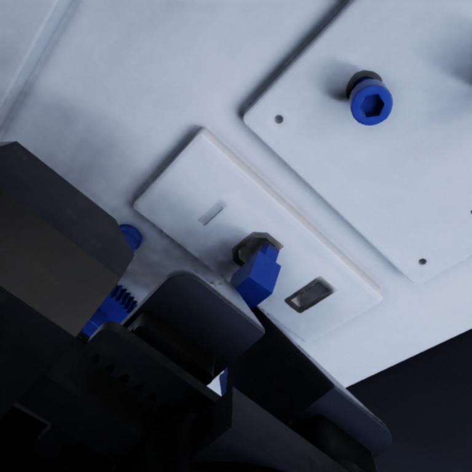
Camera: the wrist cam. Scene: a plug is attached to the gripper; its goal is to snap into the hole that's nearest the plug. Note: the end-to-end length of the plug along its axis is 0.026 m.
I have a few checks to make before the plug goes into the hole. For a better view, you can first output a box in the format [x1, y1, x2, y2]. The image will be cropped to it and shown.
[190, 220, 300, 330]
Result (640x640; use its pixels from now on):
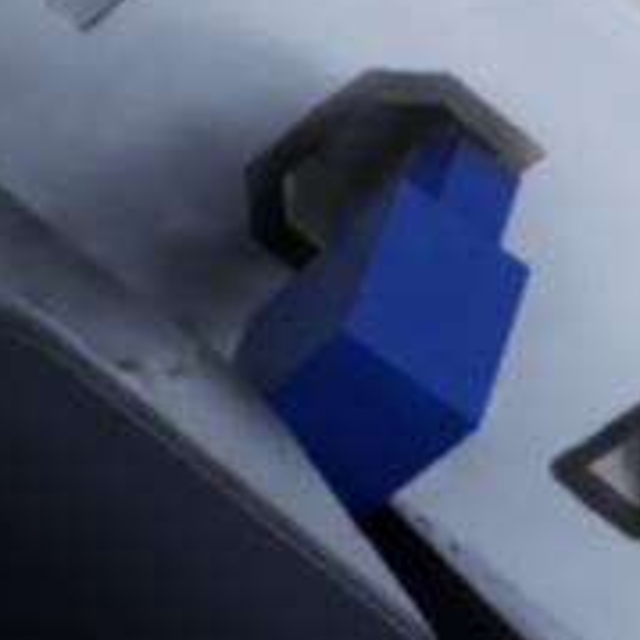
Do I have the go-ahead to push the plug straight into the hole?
No. Tilt the plug's tail end 8 degrees right and 6 degrees to the near side, pivoting on its leading end. Move the plug 4 mm left. Then slide it straight in.
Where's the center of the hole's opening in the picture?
x=374, y=178
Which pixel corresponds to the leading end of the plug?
x=419, y=206
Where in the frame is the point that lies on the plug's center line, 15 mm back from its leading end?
x=371, y=336
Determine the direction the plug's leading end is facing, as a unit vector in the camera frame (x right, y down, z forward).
[0.28, -0.61, 0.74]
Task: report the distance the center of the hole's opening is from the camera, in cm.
19.3 cm
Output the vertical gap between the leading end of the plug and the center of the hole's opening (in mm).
3
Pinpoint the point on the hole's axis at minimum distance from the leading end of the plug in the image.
x=371, y=200
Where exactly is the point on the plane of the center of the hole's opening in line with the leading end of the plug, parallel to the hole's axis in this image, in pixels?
x=422, y=184
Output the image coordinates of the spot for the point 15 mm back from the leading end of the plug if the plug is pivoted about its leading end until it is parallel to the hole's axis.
x=400, y=327
